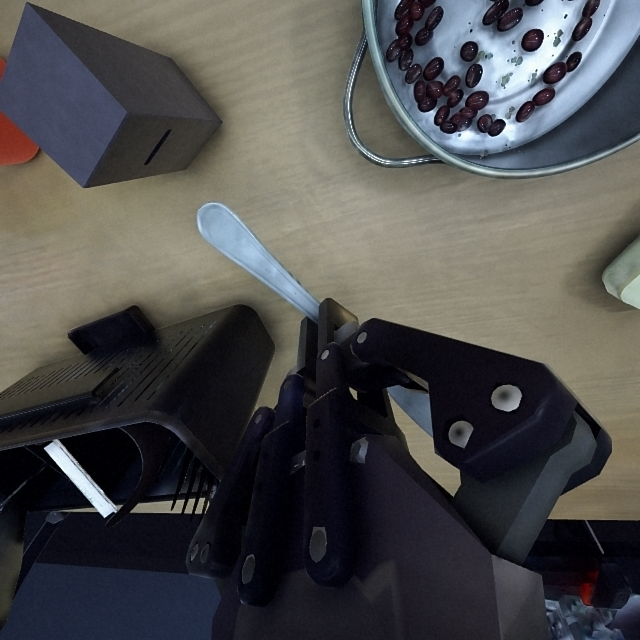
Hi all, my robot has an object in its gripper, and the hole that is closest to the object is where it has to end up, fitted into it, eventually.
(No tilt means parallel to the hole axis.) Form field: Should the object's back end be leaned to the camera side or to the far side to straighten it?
The back end should be leaned 8.1° to the far side.
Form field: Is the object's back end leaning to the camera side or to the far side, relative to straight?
The back end leans 8.1° to the camera side.
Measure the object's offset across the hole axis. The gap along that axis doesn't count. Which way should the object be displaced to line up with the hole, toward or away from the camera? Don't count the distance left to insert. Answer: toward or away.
away
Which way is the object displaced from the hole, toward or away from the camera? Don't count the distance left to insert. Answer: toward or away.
toward
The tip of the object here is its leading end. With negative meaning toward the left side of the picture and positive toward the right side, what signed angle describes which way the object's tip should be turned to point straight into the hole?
+5.9°
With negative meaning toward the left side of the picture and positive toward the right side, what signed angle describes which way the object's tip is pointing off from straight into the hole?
-5.9°
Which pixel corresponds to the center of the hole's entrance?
(157, 147)
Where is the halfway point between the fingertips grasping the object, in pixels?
(329, 319)
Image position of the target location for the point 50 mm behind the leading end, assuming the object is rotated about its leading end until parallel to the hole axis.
(275, 289)
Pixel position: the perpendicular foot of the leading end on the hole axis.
(209, 204)
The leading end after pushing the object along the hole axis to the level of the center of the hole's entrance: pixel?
(144, 150)
